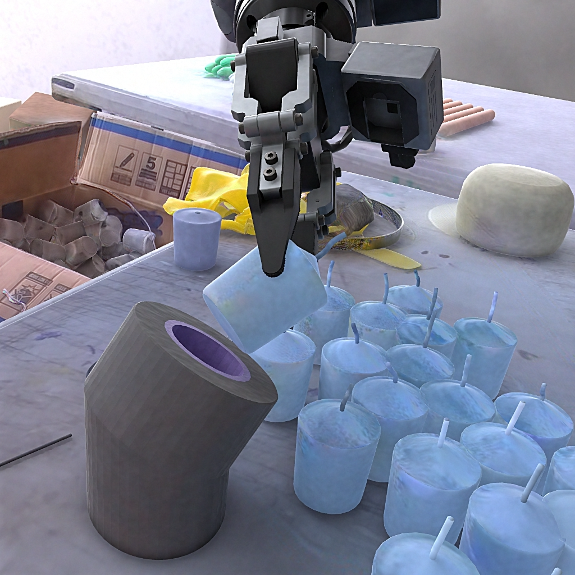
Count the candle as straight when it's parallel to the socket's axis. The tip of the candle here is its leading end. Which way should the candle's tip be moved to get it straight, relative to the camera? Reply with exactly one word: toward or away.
away
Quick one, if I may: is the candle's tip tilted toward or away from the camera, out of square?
Toward
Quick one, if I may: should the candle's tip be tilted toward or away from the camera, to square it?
Away
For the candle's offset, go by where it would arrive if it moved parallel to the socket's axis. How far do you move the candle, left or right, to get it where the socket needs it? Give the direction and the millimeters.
1 mm right
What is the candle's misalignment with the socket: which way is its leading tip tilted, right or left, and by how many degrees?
Left, 20 degrees
